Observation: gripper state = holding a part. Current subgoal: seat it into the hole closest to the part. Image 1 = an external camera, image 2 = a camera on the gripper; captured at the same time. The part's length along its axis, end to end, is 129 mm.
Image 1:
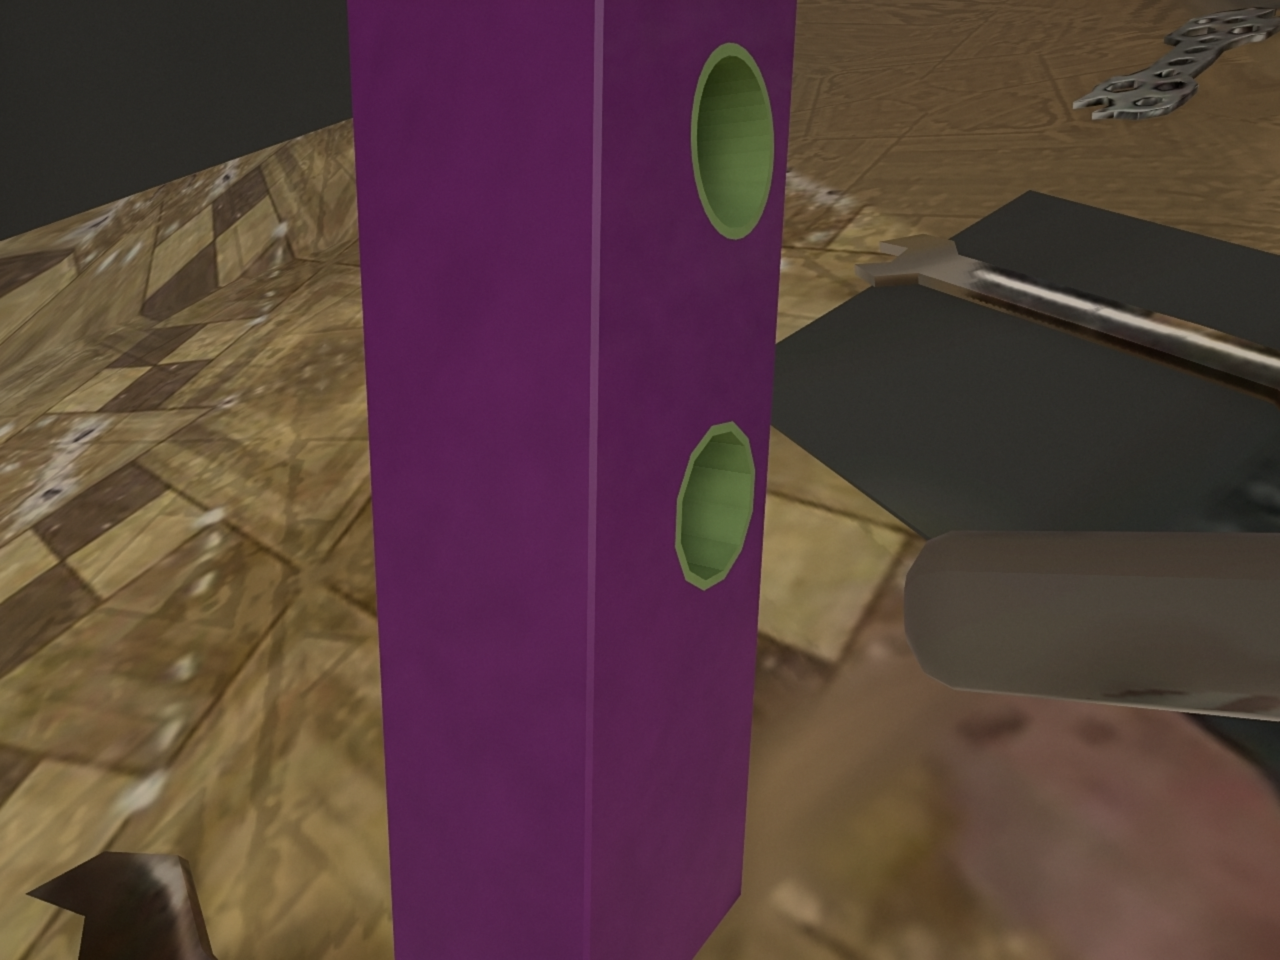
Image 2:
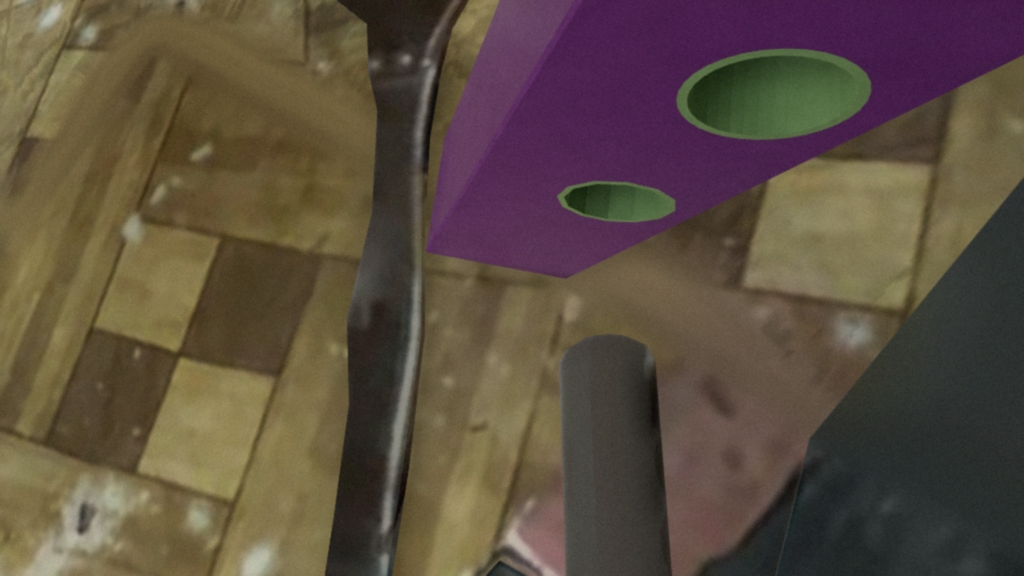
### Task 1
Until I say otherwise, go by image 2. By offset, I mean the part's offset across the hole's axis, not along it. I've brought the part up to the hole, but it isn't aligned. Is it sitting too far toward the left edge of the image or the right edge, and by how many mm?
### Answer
The right edge, 0.8 mm

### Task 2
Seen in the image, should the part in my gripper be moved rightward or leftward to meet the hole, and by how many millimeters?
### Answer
Leftward, 0.8 mm

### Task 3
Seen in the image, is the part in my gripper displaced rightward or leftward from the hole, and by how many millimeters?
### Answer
Rightward, 0.8 mm

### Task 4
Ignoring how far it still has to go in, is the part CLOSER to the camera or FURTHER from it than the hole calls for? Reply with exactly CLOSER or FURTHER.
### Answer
FURTHER

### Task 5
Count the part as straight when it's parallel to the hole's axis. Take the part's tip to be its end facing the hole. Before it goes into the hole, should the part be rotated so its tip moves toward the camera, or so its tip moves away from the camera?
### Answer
It should be rotated so its tip moves toward the camera.

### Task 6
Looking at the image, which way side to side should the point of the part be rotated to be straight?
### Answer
Right

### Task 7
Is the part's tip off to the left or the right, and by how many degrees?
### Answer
The left, 8°

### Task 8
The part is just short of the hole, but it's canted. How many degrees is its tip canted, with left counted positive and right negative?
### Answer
+8°
